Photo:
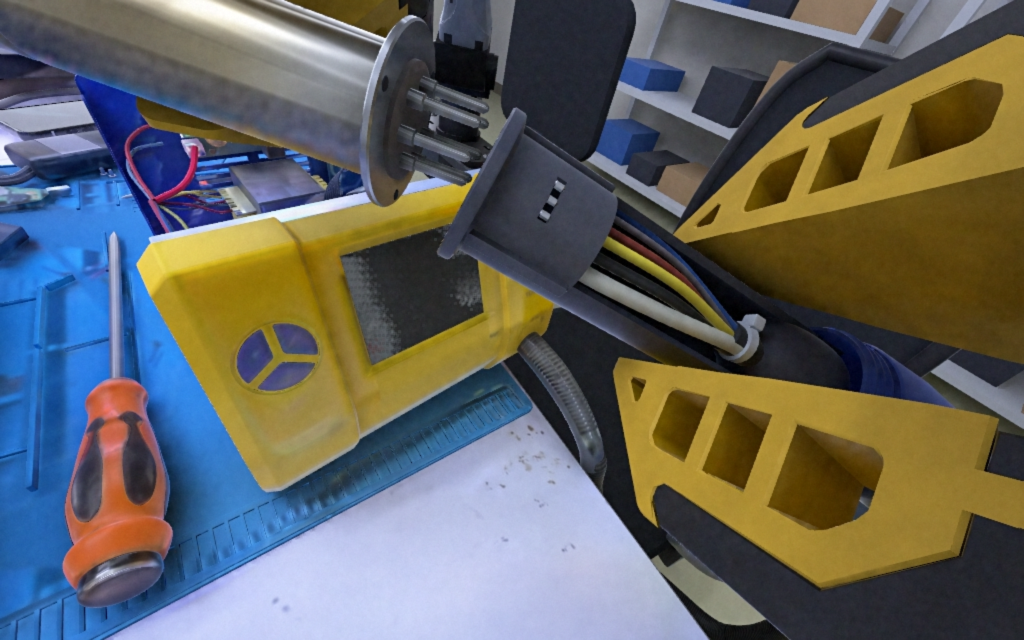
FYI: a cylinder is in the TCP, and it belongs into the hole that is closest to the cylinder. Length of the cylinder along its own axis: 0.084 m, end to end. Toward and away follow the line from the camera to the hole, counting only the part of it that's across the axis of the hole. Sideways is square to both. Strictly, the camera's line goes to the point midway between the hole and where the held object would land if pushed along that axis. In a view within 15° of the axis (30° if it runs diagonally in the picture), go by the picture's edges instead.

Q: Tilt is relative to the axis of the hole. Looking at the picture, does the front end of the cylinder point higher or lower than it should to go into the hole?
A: higher

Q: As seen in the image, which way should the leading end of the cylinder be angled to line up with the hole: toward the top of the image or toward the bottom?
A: bottom

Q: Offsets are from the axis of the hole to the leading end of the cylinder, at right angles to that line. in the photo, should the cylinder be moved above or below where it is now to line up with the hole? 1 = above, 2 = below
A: 2

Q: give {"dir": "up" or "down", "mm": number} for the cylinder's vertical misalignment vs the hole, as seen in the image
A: {"dir": "up", "mm": 5.5}

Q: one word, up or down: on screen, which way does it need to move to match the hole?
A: down

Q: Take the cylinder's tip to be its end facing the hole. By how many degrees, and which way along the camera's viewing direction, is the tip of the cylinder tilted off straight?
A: 7° toward the camera
